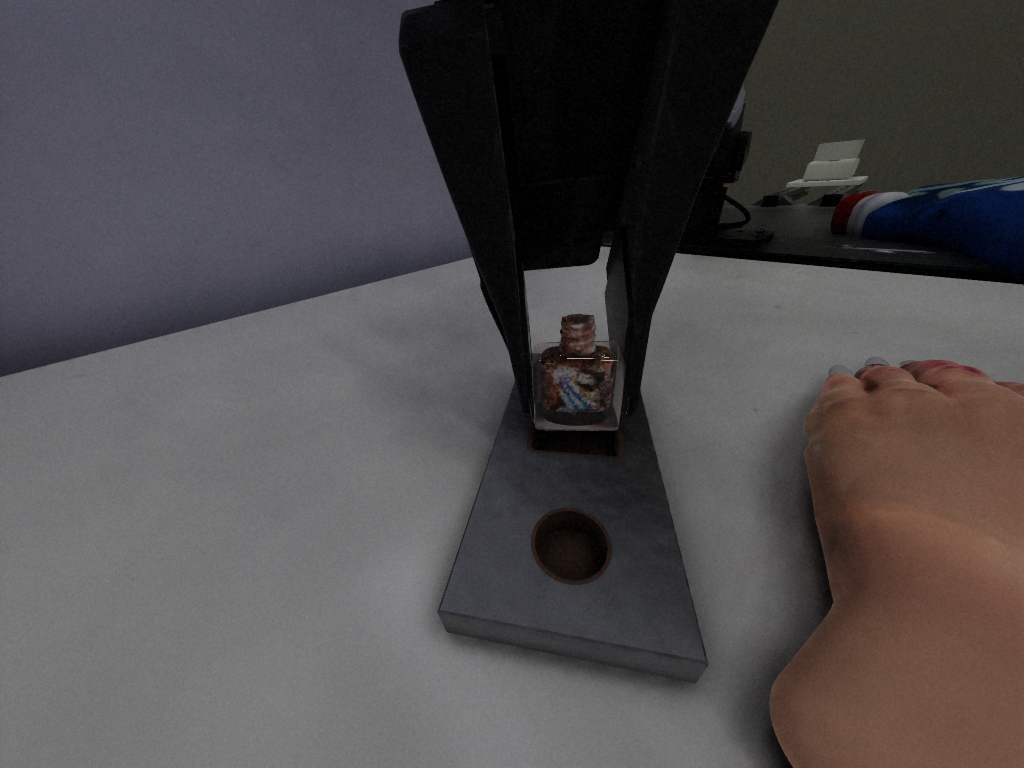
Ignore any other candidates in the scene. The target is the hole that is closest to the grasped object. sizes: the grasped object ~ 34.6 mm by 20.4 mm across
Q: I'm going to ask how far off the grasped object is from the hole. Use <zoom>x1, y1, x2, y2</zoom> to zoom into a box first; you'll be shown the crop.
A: <zoom>430, 270, 640, 480</zoom>
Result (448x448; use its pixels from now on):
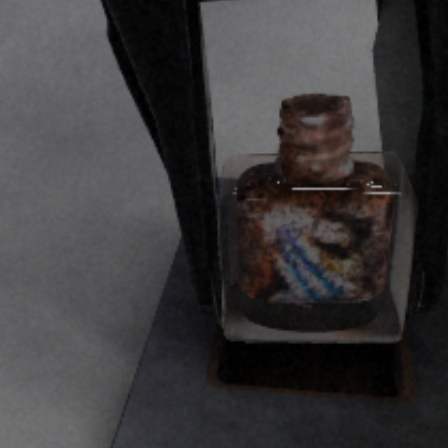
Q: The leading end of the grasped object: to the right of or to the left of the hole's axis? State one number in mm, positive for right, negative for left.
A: -0.3
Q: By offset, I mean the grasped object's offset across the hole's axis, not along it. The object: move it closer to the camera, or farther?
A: Closer
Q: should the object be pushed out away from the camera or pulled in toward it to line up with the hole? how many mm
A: pulled in toward the camera, 1.7 mm
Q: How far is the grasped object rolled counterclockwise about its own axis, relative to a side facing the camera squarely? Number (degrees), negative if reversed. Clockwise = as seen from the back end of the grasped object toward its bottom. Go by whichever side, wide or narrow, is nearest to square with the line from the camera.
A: 4
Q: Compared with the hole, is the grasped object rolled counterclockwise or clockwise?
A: Counterclockwise
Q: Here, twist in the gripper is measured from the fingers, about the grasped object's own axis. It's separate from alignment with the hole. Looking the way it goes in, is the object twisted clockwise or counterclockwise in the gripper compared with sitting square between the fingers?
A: It's twisted clockwise in the gripper.
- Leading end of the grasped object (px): (309, 315)
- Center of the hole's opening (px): (309, 351)
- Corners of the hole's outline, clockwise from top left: (228, 312), (397, 321), (406, 398), (214, 383)
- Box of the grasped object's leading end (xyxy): [223, 287, 404, 348]
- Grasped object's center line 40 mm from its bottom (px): (314, 133)
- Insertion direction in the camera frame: [0.08, 0.84, 0.54]
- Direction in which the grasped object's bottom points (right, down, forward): [0.08, 0.85, 0.52]
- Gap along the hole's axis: 8.3 mm
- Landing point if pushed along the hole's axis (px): (308, 345)
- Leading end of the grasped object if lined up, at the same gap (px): (310, 320)
